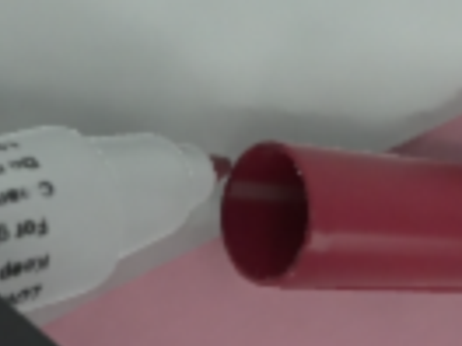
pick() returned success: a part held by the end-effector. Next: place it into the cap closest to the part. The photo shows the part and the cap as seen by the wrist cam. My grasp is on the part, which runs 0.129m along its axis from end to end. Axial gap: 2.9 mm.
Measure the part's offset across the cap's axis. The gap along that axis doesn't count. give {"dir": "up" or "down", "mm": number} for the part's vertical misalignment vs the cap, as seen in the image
{"dir": "up", "mm": 5.1}

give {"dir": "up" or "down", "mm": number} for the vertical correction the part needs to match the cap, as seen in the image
{"dir": "down", "mm": 5.1}

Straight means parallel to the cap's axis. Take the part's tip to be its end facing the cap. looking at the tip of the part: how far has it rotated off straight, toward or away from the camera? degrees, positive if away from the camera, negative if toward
+11°

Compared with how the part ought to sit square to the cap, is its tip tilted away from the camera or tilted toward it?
Away from the camera

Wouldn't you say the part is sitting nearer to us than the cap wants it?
No

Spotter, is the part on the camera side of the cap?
No

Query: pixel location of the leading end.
(231, 163)

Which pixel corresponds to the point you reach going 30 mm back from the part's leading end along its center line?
(27, 219)

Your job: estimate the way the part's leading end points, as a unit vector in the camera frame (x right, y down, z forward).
[0.67, -0.10, 0.74]

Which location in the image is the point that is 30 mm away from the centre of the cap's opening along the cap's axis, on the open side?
(25, 200)

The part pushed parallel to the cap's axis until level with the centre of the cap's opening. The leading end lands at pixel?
(252, 165)

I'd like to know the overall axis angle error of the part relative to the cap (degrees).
17°
